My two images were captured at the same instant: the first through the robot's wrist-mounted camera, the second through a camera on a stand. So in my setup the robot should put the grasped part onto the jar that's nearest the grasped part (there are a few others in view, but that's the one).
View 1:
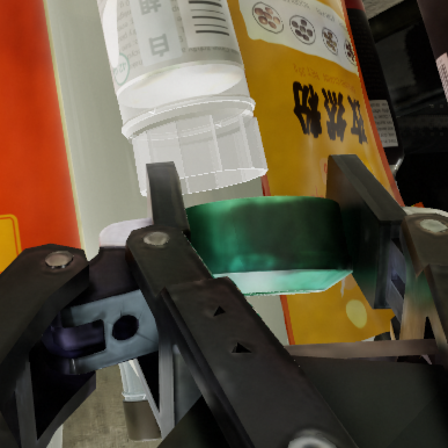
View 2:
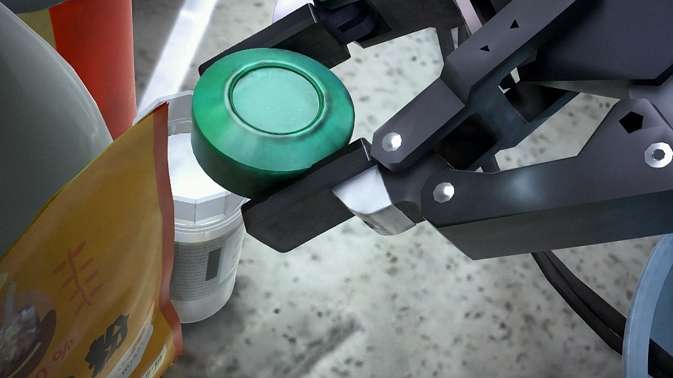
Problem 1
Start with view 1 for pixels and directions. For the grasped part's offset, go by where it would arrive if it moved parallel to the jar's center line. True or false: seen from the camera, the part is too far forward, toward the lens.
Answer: True

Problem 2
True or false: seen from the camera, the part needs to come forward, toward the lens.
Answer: False

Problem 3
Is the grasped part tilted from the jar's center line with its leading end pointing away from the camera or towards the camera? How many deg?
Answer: 4 degrees away

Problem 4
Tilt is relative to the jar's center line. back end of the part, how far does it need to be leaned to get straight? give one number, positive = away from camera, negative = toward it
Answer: +4°

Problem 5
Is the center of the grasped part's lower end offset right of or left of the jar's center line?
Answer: Right

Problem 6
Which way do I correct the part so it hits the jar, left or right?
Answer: left

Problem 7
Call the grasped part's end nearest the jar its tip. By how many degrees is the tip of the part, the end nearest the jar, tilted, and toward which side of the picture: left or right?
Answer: 7° to the right

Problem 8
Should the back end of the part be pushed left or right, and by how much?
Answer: Right, 7°
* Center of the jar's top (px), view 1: (203, 183)
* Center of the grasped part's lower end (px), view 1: (254, 210)
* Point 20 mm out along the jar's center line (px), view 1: (218, 257)
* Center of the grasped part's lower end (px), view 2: (267, 141)
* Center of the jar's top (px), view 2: (192, 144)
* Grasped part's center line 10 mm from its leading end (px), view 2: (271, 118)
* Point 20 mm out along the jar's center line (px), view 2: (194, 108)
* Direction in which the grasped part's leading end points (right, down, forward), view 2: [-0.15, 0.56, 0.81]
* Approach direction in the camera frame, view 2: [-0.15, 0.44, 0.89]
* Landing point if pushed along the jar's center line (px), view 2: (263, 160)
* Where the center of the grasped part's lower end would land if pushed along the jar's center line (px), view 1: (245, 166)
